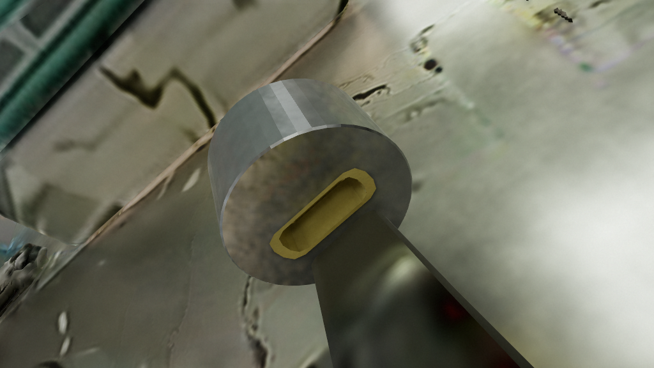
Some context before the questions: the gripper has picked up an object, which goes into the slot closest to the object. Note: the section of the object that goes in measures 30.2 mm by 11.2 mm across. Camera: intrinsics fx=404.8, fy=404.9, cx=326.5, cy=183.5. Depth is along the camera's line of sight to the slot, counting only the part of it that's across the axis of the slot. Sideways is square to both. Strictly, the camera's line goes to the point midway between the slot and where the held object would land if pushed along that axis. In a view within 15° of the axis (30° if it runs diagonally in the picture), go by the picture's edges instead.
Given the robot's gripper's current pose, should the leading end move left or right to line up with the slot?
Left
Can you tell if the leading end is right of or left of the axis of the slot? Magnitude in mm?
3 mm right
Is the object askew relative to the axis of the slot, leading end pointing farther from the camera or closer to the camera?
Farther
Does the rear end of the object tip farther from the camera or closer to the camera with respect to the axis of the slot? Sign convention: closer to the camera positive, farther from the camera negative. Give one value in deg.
9
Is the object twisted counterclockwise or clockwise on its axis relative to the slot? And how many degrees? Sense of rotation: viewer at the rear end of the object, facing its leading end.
0 degrees
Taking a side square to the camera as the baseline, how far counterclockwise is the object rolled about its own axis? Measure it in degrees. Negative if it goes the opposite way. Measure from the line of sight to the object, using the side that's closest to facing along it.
18
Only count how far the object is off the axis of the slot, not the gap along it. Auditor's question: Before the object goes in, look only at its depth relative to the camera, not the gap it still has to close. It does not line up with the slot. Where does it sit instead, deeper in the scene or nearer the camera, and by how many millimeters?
Deeper in the scene, 7 mm
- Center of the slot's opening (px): (323, 216)
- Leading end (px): (349, 244)
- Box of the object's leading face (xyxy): [311, 209, 388, 277]
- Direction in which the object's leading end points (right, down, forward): [-0.26, -0.45, 0.85]
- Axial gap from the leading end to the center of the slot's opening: 10 mm
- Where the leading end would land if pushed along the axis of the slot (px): (338, 224)
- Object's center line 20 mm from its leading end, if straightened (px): (377, 294)
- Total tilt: 9 degrees
